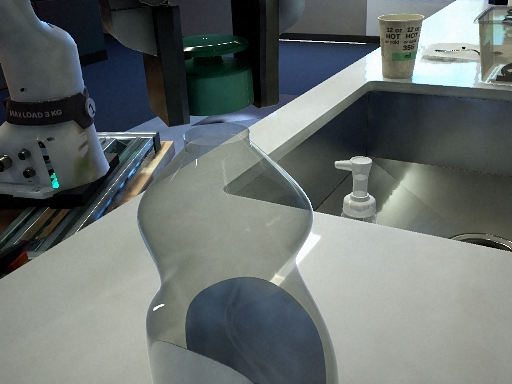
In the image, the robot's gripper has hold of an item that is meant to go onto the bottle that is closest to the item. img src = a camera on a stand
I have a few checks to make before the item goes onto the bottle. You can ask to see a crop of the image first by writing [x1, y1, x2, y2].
[130, 0, 310, 180]
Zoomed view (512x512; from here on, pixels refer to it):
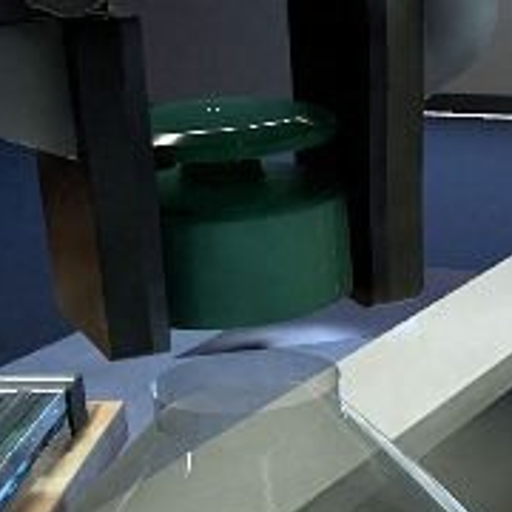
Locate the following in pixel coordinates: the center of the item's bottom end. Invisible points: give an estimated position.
(232, 292)
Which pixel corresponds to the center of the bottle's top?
(249, 412)
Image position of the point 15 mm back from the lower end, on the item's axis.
(221, 170)
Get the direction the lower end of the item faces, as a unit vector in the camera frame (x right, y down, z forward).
[0.05, 0.89, 0.45]
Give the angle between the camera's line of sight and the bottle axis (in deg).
70°
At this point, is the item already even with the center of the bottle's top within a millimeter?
no
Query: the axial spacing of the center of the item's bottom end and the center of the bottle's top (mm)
14 mm
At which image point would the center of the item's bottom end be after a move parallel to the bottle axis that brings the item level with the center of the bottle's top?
(242, 397)
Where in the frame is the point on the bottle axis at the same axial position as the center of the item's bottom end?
(239, 304)
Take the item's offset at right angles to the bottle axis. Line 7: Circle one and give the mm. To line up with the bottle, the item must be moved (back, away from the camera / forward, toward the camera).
Forward, toward the camera, 6 mm
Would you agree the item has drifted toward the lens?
No
